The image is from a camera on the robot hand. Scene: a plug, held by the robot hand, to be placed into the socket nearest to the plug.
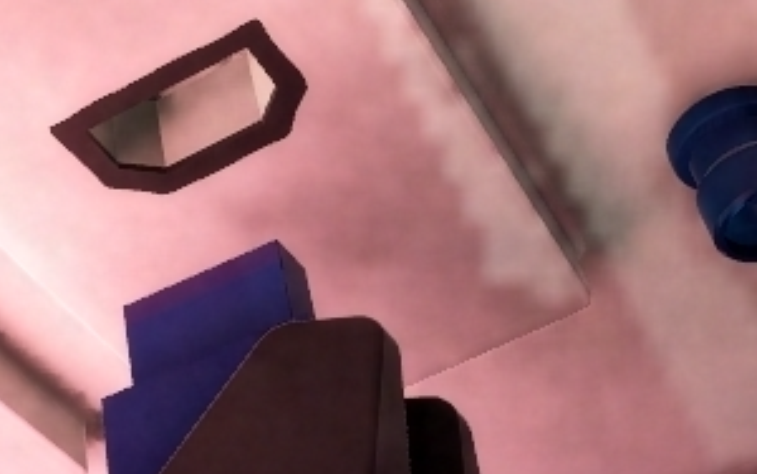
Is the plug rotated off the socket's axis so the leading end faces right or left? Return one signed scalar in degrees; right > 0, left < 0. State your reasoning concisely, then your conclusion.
Leading end at (218, 292)
10 mm back along its center line: (232, 381)
If it were straight, that would be at (233, 375)
The difference has a component of 1.9 px left
At about 10.96 px/mm, that's 1.9 / 10.96 = 0.2 mm
Its rear end leans asin(0.2 / 10) = 1° that way, so its leading end points right
Answer: 1
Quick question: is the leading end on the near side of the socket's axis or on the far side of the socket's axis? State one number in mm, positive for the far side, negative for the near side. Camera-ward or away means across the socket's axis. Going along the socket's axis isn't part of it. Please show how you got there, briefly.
Leading end at (218, 292), socket at (190, 120)
Gap along the axis ≈ 15.6 mm
Pushed straight in, it lands at (198, 178)
Its miss has a component of 58.5 px to the far side
Scale that way ≈ 7.06 px/mm
Offset = 58.5 / 7.06 = 8.3 mm
Answer: 8.3
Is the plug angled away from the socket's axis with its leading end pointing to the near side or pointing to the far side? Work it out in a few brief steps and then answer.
If it were straight, the plug would be seen about 50° from end-on
It's seen about 55° from end-on
Its rear end leans 55 - 50 = 5° to the far side, so its leading end points to the near side
Answer: Near side
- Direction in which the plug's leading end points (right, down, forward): [-0.13, -0.75, 0.65]
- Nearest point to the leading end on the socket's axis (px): (210, 234)
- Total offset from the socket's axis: 8.3 mm
